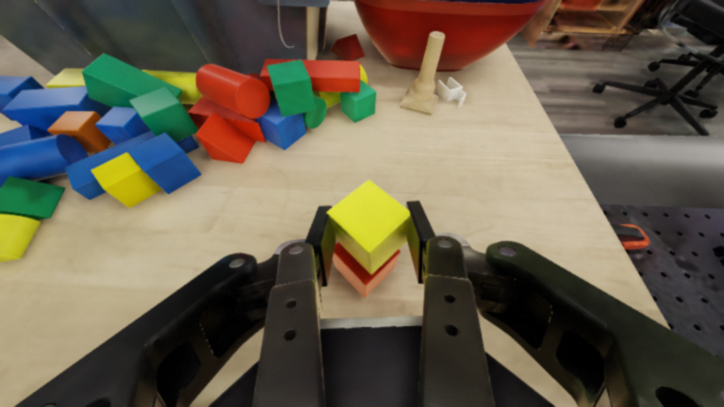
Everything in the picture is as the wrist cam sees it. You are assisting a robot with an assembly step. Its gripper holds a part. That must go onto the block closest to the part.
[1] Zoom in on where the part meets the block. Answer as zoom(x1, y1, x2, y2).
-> zoom(300, 170, 430, 300)
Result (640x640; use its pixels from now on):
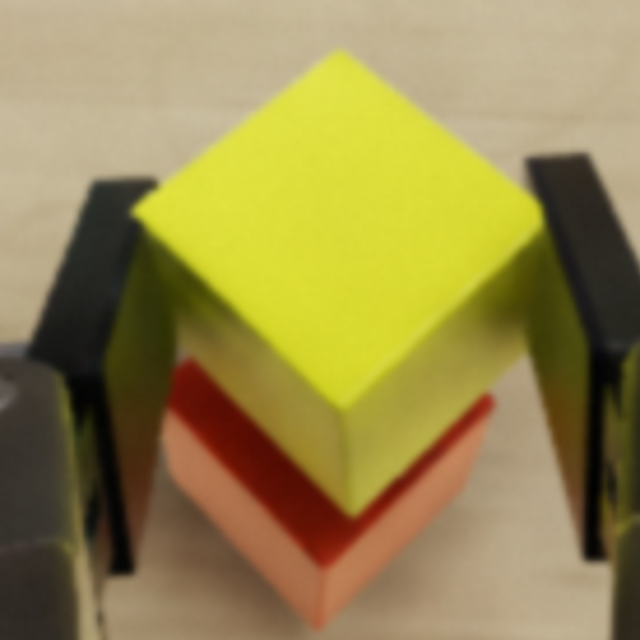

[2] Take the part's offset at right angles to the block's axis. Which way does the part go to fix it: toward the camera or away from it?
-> Toward the camera, 2.8 mm.

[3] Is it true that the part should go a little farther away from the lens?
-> No
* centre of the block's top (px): (324, 393)
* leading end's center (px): (350, 345)
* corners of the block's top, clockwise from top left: (148, 386), (325, 241), (501, 400), (324, 571)
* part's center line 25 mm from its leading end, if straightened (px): (363, 233)
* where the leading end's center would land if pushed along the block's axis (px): (347, 374)
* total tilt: 5 deg
